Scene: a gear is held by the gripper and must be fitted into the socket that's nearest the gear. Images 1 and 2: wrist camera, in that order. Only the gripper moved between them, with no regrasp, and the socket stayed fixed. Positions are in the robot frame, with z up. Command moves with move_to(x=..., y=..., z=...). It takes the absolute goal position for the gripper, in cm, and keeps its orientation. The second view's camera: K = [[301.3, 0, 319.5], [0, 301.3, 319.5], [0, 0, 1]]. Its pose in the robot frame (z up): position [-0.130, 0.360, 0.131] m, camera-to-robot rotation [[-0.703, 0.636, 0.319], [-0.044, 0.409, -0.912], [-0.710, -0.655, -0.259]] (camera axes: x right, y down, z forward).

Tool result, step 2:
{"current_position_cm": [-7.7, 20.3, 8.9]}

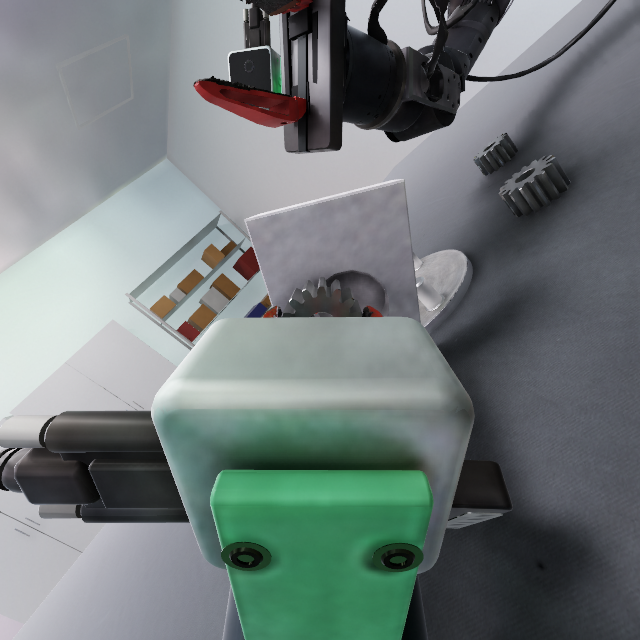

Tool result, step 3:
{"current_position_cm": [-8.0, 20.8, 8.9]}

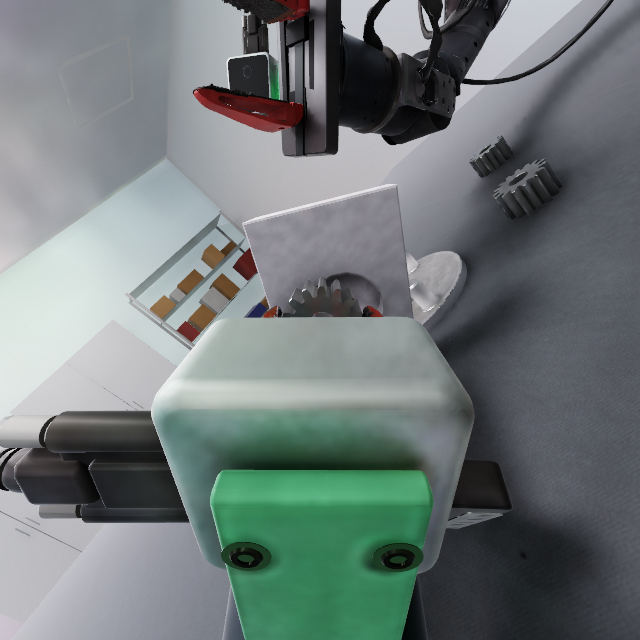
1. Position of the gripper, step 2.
[-7.7, 20.3, 8.9]
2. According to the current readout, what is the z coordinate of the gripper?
8.9 cm
